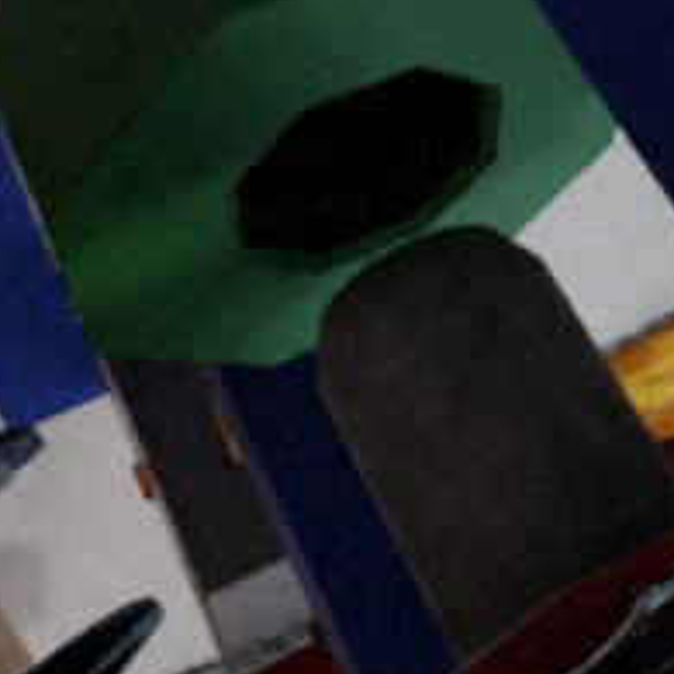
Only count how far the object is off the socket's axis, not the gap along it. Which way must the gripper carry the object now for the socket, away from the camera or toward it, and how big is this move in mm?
Toward the camera, 2.4 mm.
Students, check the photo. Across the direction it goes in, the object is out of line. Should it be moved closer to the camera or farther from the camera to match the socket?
Closer
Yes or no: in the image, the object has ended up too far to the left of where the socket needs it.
Yes
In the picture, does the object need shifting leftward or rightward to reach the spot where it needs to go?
It needs shifting rightward.
